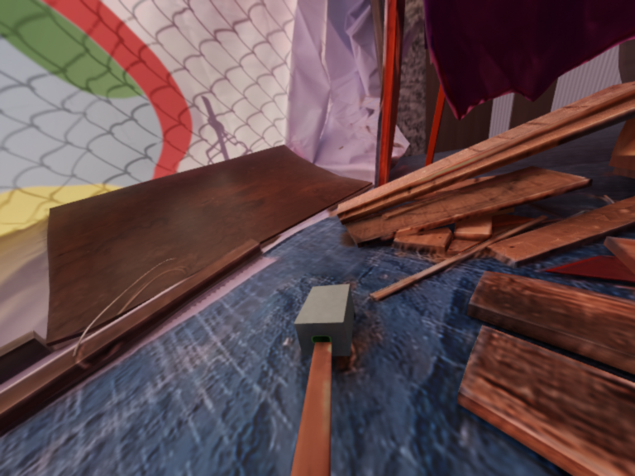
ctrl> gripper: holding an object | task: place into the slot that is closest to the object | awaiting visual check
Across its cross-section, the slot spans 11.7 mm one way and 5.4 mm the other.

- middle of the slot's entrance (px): (321, 339)
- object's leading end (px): (323, 342)
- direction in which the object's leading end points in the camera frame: [0.09, -0.03, 1.00]
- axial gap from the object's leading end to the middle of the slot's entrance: 4.9 mm
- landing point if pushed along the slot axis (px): (324, 337)
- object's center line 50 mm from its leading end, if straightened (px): (298, 434)
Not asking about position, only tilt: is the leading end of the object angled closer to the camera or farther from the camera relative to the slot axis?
farther
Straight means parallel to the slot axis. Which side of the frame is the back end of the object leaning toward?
Right
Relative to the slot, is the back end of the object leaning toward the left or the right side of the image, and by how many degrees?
Toward the right side, 5 degrees
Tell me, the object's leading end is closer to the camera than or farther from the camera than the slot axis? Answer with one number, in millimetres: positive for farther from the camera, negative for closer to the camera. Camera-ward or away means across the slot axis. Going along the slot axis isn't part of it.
-3.0
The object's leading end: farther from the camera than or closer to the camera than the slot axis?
closer
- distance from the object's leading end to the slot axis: 3.5 mm
